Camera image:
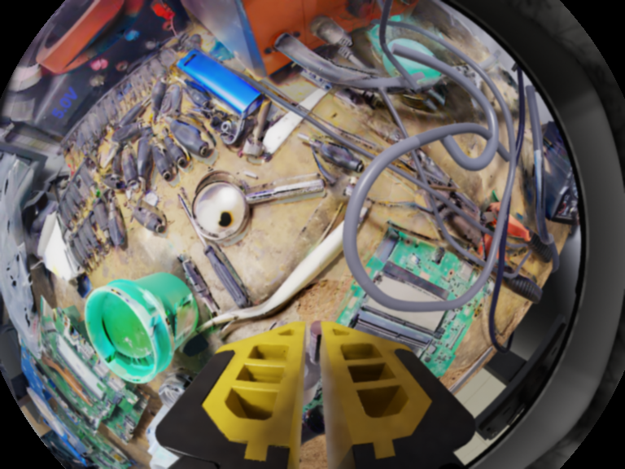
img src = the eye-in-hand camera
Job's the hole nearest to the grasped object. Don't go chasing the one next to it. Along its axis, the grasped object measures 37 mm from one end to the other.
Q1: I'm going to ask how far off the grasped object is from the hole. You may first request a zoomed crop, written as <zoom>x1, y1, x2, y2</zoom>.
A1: <zoom>260, 310, 360, 410</zoom>
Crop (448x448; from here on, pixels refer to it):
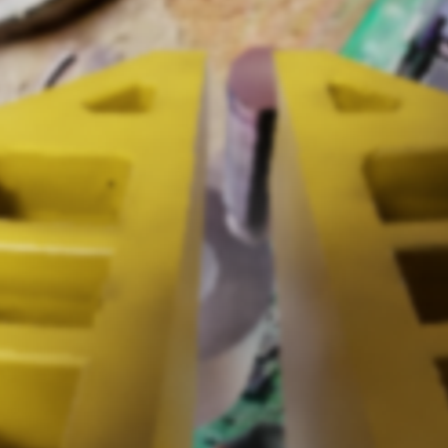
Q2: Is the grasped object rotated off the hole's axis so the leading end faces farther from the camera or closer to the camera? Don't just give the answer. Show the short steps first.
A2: If it were straight, the grasped object would be seen about 27° from end-on
It's seen about 23° from end-on
Its tail end leans 27 - 23 = 4° closer to the camera, so its leading end points farther from the camera
Answer: Farther
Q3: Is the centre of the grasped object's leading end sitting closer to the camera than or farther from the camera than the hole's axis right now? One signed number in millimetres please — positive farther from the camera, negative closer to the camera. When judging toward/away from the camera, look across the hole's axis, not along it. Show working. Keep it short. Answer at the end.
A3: Leading end at x=252, y=237, hole at x=165, y=267
Gap along the axis ≈ 4.0 mm
Pushed straight in, it lands at x=249, y=251
Its miss has a component of 28.0 px farther from the camera
Scale that way ≈ 7.43 px/mm
Offset = 28.0 / 7.43 = 3.8 mm
Answer: 3.8
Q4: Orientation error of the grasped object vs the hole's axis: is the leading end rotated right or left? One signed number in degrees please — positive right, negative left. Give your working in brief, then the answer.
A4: Leading end at x=252, y=237
30 mm back along its center line: x=263, y=113
If it were straight, that would be at x=283, y=96
The difference has a component of 18.0 px left
At about 10.93 px/mm, that's 18.0 / 10.93 = 1.6 mm
Its tail end leans asin(1.6 / 30) = 3° that way, so its leading end points right
Answer: 3
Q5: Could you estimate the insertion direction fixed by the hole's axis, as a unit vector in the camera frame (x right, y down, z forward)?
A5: [-0.08, 0.84, 0.53]
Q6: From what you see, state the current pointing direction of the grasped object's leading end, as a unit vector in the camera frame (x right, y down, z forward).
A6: [-0.02, 0.81, 0.59]
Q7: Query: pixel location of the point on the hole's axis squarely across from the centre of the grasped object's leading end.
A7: x=166, y=253
